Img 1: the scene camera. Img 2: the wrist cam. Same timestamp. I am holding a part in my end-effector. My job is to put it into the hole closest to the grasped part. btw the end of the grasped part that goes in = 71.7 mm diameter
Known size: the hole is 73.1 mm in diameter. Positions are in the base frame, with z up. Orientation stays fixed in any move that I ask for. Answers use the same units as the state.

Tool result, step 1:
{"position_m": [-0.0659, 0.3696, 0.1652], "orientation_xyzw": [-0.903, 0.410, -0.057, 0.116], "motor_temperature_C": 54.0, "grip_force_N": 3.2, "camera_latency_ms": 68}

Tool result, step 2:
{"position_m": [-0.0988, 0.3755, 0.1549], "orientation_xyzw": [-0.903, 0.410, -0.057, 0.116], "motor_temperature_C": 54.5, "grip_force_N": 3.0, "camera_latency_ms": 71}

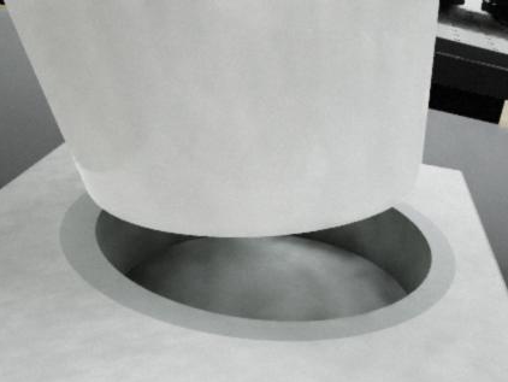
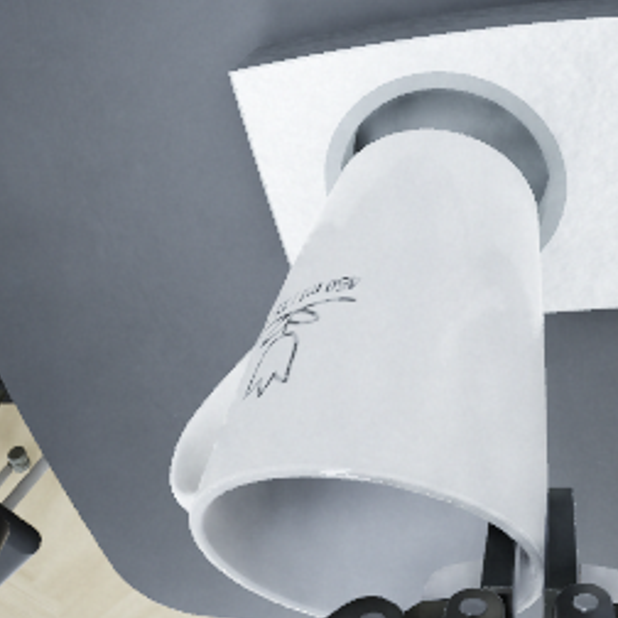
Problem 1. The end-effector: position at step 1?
[-0.0659, 0.3696, 0.1652]
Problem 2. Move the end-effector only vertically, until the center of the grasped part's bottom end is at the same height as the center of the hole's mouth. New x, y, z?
[-0.0988, 0.3755, 0.1428]
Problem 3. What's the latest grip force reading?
3.0 N
